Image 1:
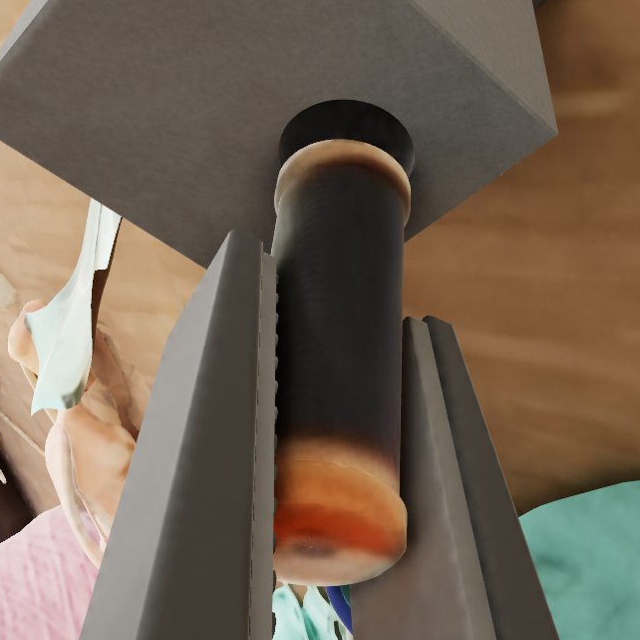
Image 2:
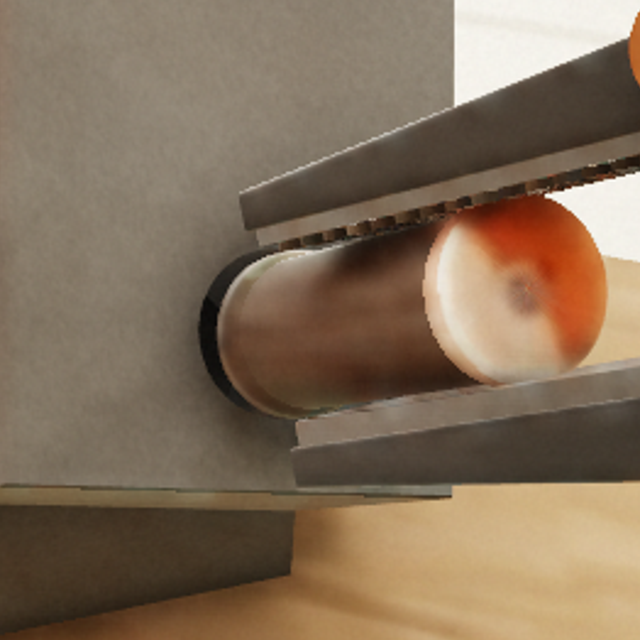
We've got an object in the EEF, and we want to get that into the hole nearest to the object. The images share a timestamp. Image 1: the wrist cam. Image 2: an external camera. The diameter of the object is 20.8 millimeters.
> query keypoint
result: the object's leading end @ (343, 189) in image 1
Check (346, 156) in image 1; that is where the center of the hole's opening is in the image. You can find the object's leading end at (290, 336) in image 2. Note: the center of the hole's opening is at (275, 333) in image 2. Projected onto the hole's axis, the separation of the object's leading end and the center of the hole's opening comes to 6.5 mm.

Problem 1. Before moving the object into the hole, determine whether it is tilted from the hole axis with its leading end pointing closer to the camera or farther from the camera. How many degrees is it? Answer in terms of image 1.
Closer, 1°
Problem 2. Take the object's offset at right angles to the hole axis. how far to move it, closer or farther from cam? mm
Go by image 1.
closer, 1.5 mm
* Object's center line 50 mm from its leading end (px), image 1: (317, 476)
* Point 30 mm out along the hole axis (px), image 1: (334, 294)
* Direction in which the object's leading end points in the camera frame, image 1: [0.04, -0.70, 0.71]
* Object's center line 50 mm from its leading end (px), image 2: (487, 296)
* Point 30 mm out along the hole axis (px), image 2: (387, 310)
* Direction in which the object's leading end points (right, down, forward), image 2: [-0.36, 0.01, 0.93]
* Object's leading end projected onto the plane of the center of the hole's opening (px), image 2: (267, 341)
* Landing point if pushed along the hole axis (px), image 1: (346, 163)
